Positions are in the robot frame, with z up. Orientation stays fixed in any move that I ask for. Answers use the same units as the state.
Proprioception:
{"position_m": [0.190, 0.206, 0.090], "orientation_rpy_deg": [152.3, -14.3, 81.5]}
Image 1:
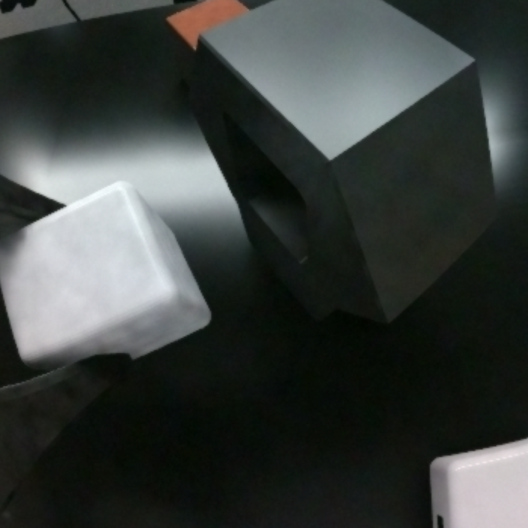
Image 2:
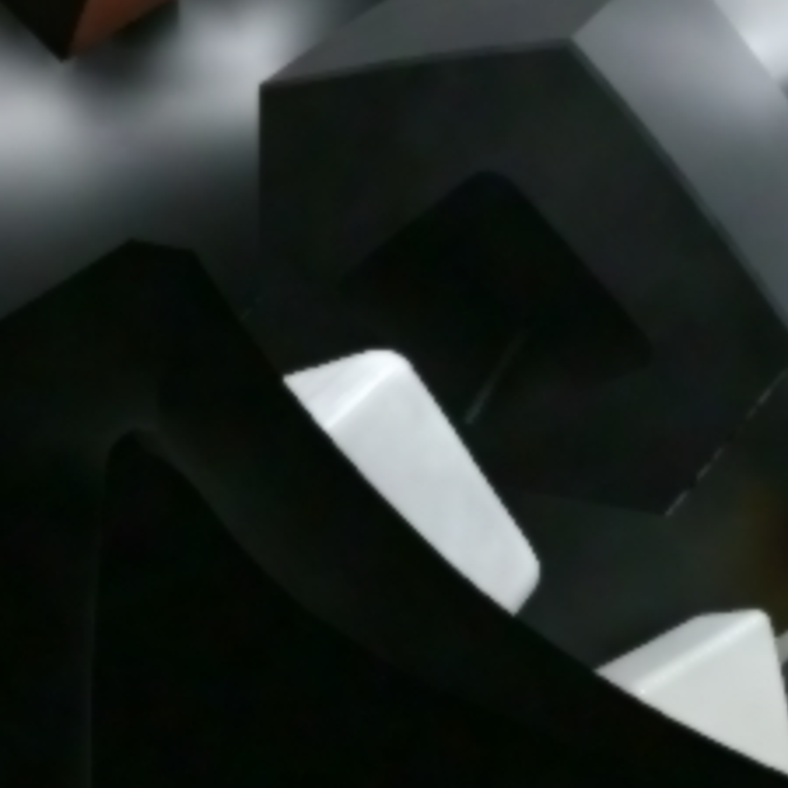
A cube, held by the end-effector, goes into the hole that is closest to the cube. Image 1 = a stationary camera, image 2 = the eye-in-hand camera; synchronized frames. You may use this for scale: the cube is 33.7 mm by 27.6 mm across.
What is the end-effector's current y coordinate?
0.206 m

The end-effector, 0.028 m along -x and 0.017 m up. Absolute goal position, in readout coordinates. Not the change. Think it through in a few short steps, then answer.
Now at [0.190, 0.206, 0.090]
Move by [-0.028, 0.000, 0.017]
x: 0.190 - 0.028 = 0.162
y: 0.206 + 0.000 = 0.206
z: 0.090 + 0.017 = 0.107
=> [0.162, 0.206, 0.107]
